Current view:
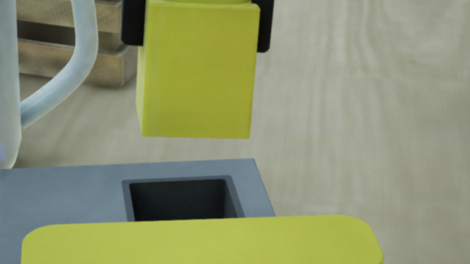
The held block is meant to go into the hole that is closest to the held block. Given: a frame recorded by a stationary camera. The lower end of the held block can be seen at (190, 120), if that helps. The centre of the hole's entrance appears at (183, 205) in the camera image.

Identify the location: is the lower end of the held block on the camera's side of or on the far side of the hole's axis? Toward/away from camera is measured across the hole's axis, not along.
camera's side
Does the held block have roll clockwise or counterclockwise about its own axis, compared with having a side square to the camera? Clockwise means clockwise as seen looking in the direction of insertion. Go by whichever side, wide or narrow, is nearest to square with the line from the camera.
counterclockwise
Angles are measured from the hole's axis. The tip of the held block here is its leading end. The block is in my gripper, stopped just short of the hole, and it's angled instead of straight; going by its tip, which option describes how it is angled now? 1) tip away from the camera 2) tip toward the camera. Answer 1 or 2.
2
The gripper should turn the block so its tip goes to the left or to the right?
So the tip goes to the right.
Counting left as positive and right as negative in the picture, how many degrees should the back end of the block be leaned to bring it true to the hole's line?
2.4°
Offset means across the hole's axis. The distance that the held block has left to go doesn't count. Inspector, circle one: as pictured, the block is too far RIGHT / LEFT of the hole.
Right
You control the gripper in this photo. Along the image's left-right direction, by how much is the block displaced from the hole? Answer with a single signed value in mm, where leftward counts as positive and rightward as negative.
-1.7 mm
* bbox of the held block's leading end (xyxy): [135, 103, 250, 139]
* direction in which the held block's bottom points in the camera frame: [-0.08, 0.95, 0.32]
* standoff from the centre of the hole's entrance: 36.1 mm
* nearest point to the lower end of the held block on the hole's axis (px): (185, 103)
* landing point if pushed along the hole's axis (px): (188, 224)
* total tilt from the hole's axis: 8.1°
